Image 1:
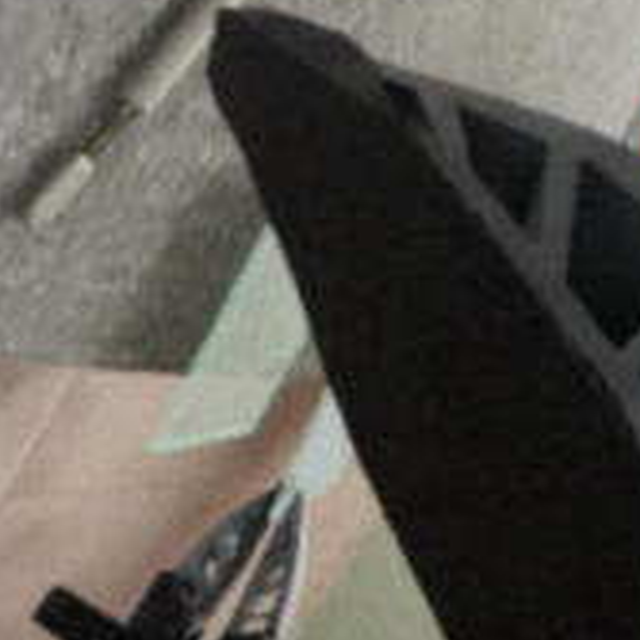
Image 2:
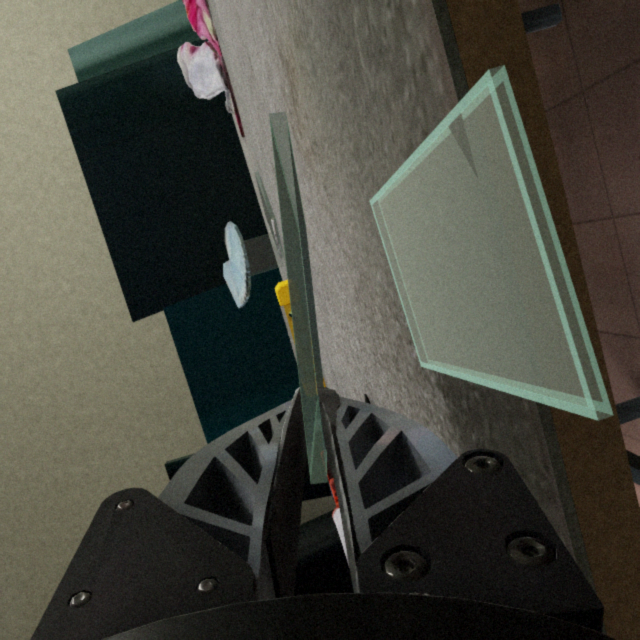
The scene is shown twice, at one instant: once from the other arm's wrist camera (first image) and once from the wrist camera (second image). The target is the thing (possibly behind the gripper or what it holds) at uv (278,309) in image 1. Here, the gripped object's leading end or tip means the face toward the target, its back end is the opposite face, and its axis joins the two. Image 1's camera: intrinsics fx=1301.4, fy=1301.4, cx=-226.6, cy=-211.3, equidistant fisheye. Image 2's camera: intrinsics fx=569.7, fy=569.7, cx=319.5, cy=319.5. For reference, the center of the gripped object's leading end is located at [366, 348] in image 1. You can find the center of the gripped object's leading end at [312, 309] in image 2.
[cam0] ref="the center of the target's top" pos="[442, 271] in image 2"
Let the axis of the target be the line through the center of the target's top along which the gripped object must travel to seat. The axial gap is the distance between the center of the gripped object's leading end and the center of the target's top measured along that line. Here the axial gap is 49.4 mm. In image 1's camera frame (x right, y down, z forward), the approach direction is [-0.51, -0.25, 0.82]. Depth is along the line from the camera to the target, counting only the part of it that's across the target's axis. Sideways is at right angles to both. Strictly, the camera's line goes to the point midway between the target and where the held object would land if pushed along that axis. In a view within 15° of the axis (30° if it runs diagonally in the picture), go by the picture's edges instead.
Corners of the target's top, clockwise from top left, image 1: [308, 154], [391, 166], [249, 436], [151, 453]
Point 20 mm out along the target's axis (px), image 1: [310, 329]
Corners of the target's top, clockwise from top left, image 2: [492, 62], [598, 422], [420, 366], [369, 200]
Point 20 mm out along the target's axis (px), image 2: [391, 287]
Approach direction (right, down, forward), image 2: [0.95, -0.30, 0.09]
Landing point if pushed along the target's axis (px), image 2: [436, 270]
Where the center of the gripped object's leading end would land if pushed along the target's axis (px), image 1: [285, 296]
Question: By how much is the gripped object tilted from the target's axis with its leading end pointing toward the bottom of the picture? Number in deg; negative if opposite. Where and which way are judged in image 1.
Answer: 9
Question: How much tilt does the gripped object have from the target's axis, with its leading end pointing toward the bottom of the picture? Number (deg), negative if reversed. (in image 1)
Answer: 9
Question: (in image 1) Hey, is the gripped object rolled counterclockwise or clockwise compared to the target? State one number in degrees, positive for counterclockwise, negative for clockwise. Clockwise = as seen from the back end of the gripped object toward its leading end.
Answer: 2
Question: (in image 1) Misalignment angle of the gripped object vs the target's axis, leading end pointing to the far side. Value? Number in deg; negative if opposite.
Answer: -9
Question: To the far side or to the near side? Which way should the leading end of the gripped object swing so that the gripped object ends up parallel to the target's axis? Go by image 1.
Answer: Far side
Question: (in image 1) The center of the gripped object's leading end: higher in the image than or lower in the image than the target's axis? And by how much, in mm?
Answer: 7 mm higher
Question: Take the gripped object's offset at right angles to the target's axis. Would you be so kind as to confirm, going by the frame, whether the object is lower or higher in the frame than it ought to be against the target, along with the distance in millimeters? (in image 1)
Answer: Higher, 7 mm
